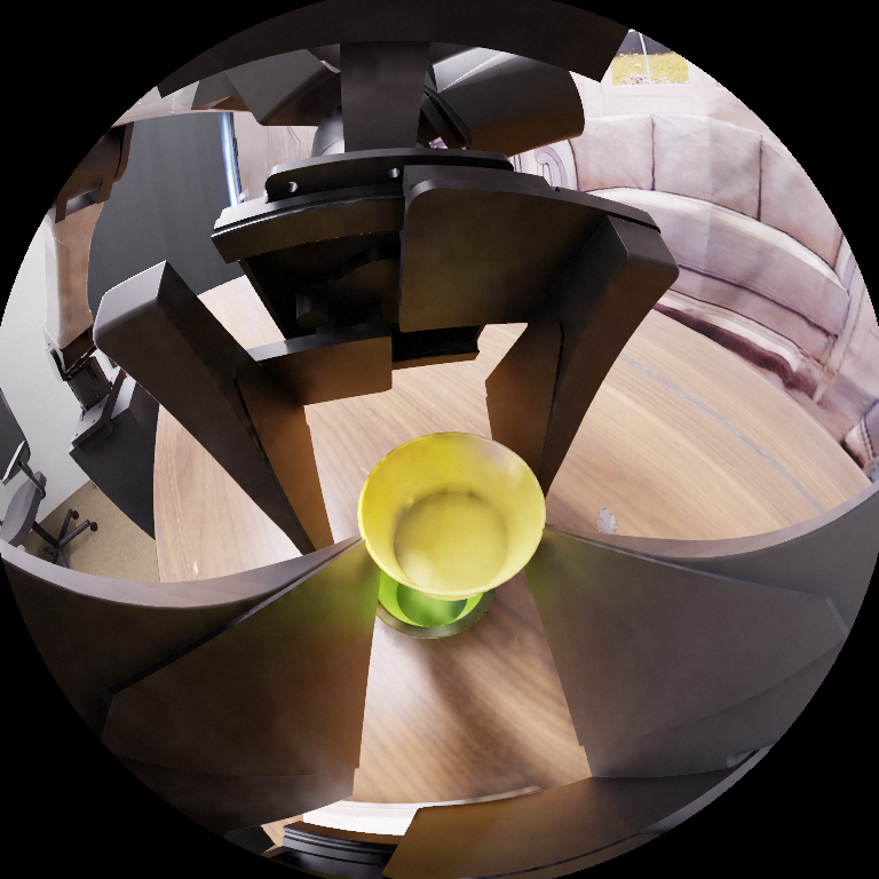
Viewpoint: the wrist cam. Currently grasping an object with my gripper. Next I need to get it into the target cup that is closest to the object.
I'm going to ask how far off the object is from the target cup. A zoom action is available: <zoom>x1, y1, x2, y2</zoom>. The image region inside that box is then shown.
<zoom>290, 420, 560, 690</zoom>
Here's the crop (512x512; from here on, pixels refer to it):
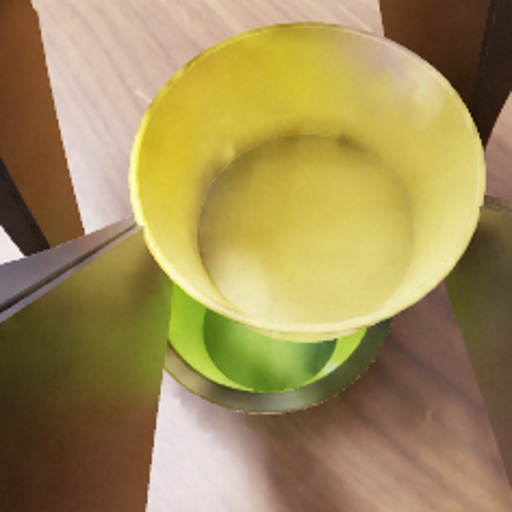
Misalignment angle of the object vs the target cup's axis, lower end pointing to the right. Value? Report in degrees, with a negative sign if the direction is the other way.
+1
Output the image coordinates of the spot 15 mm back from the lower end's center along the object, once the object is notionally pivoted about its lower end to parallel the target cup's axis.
[308, 190]
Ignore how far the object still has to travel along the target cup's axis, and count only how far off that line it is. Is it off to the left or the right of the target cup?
right
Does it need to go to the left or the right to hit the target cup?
left
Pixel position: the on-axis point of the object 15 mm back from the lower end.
[307, 194]
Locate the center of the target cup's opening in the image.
[264, 284]
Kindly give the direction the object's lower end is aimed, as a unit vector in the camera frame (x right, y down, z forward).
[0.02, 0.66, 0.75]
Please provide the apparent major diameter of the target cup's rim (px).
220
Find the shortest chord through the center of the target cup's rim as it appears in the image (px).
200
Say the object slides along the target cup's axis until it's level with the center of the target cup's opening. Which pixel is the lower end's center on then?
[304, 273]
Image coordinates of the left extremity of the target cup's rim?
[155, 284]
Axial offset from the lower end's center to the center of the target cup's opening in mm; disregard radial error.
22.3 mm
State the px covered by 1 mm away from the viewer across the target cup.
4.3
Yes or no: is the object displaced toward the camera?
No
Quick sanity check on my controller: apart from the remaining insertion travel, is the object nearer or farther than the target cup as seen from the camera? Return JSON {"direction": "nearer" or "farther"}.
{"direction": "farther"}
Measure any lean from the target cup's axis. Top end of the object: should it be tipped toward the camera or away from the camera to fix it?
away
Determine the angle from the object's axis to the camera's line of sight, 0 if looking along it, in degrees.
22
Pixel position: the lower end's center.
[306, 229]
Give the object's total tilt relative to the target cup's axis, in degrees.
3
